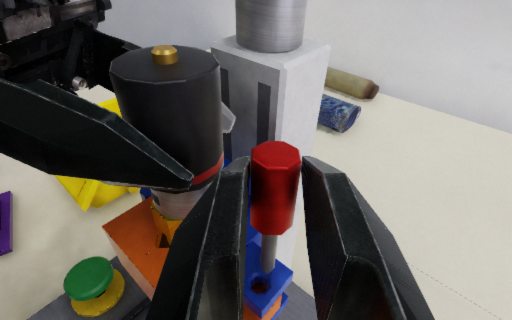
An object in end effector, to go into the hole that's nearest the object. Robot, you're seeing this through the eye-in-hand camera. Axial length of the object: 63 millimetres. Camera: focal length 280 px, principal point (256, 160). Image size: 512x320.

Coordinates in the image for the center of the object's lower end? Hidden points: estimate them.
(266, 271)

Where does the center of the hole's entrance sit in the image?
(259, 283)

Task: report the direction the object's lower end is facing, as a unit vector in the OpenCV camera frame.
[-0.02, 0.80, 0.59]

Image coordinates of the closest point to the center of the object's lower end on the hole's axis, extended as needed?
(259, 281)

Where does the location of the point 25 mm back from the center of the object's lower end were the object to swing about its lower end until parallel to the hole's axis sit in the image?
(269, 237)

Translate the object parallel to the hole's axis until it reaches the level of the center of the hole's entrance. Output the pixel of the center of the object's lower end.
(266, 273)

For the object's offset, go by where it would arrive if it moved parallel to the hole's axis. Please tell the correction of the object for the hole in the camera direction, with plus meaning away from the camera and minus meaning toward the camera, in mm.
-4.9 mm

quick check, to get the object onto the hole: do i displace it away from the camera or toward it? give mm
toward the camera, 4.9 mm

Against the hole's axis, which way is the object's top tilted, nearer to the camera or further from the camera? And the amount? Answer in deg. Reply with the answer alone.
Further, 3°

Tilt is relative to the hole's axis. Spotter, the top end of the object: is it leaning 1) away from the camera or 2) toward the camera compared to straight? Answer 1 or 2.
1
